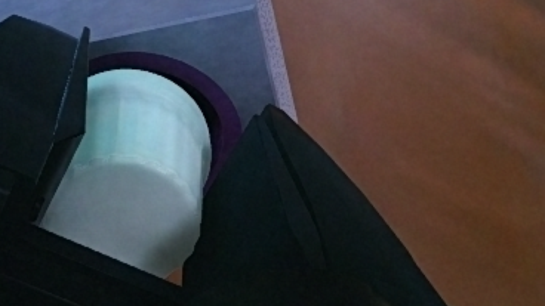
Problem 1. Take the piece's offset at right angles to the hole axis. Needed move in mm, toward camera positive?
-3 mm

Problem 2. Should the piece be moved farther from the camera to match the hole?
Yes

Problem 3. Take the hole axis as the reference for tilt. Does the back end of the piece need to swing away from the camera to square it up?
Yes

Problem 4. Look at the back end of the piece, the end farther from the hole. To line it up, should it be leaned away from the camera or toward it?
Away

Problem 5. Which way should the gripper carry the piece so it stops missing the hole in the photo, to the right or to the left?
It should carry it to the right.

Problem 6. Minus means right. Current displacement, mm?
2 mm

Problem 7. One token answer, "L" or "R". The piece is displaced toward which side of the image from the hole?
L

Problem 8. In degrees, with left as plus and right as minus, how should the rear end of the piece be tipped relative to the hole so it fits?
+4°
